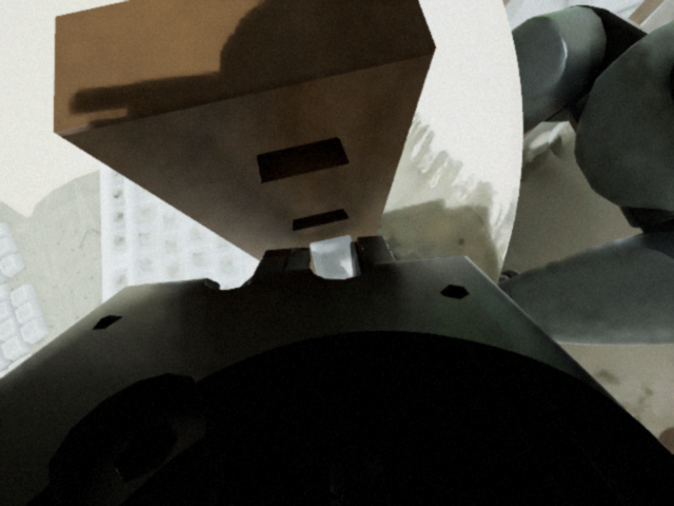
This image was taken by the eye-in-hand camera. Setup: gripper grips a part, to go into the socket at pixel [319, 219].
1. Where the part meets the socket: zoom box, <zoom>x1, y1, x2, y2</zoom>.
<zoom>260, 190, 380, 310</zoom>
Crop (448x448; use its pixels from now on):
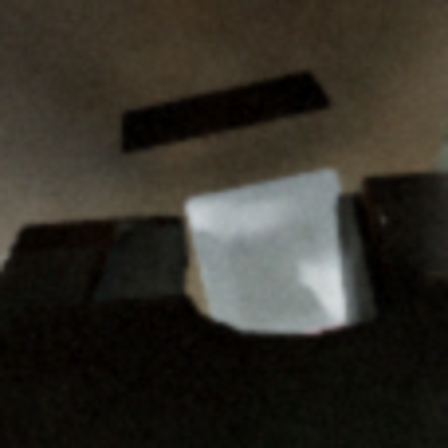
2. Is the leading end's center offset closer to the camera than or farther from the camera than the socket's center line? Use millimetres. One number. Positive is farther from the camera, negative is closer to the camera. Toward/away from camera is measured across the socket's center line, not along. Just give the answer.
13.3
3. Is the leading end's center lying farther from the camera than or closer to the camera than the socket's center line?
Farther
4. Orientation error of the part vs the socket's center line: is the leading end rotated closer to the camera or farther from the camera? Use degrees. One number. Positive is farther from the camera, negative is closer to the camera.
-25.6
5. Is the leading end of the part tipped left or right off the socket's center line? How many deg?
0.0°
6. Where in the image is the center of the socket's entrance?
[222, 112]
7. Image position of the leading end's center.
[260, 188]
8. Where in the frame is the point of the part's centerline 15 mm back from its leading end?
[290, 327]
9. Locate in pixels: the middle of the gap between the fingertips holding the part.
[271, 227]
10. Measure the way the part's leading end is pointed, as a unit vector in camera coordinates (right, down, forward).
[-0.21, -0.95, -0.21]
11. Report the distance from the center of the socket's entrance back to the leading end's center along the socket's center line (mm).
3.8 mm
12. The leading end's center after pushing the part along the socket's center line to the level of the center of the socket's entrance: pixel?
[252, 152]
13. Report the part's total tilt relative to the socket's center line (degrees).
25.6°
